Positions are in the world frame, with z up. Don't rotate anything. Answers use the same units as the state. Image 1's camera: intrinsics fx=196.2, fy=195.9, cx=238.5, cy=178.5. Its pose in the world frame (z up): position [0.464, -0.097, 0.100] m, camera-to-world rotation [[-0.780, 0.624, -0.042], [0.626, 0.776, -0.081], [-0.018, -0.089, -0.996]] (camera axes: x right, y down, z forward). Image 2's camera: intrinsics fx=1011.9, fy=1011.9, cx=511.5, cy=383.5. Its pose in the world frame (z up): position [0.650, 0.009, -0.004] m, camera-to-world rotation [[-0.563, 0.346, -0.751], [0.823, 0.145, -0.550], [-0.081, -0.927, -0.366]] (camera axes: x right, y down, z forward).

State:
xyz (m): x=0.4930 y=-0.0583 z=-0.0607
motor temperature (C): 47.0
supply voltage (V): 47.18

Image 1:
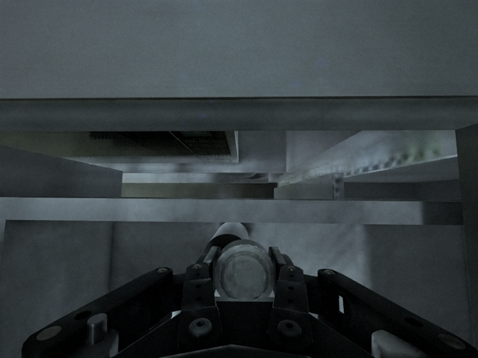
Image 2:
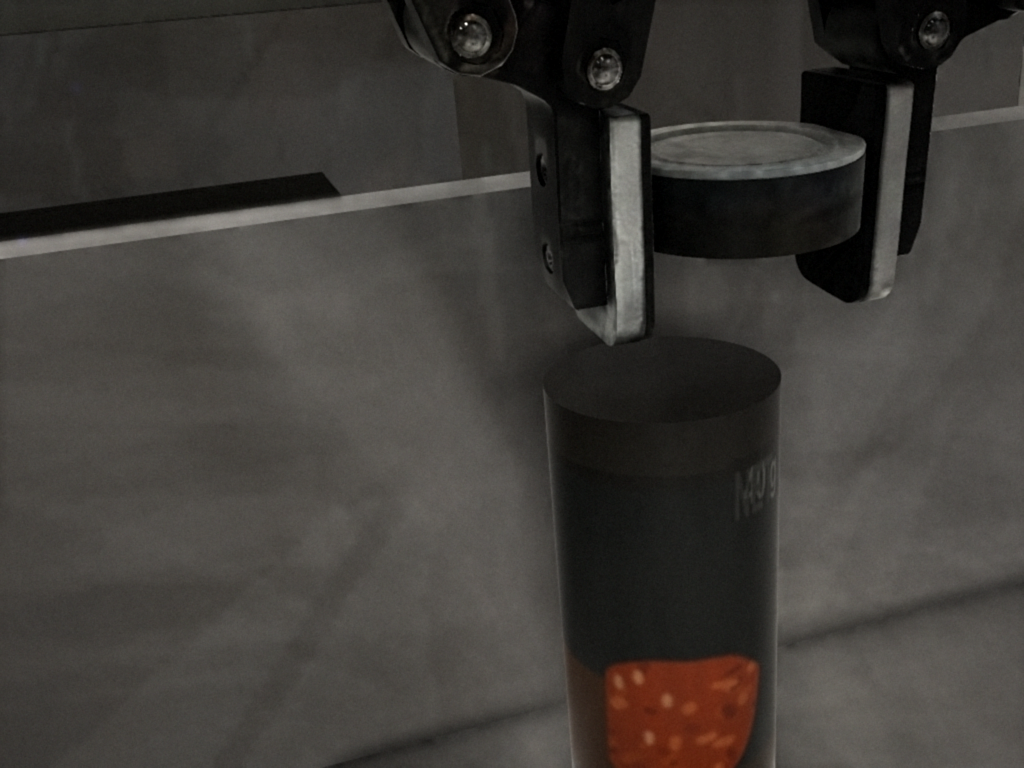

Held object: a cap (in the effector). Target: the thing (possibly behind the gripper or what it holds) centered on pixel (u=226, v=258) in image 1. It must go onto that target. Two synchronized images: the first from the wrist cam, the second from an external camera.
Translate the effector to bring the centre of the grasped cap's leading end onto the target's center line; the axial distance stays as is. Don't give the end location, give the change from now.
x=0.0116 y=-0.0082 z=0.0000
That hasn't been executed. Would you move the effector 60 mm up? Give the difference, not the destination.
x=0.0000 y=0.0000 z=0.0600
